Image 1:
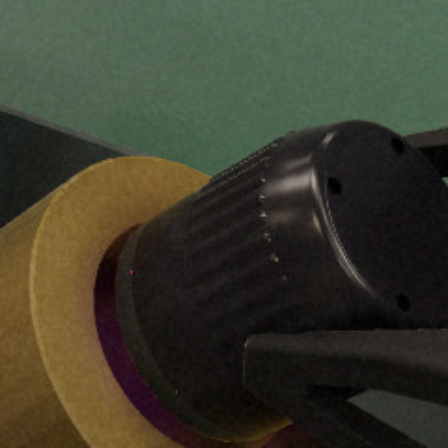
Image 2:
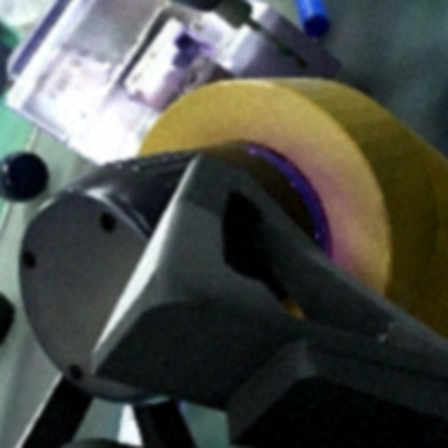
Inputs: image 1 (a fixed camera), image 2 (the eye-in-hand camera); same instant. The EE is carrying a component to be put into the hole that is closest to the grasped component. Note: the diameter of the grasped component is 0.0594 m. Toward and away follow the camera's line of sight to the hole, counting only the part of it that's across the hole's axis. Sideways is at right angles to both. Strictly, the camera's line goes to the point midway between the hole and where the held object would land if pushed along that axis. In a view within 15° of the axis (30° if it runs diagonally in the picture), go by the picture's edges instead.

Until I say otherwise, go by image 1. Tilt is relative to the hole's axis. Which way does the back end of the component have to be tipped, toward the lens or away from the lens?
Toward the lens
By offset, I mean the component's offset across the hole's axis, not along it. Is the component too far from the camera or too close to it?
Too far from the camera, by 1.2 mm.
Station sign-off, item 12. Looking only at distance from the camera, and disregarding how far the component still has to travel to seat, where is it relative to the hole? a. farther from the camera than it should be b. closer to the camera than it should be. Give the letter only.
a
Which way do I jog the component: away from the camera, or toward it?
toward
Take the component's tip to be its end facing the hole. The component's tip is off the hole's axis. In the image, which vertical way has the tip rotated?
Up
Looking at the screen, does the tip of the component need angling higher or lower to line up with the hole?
Lower
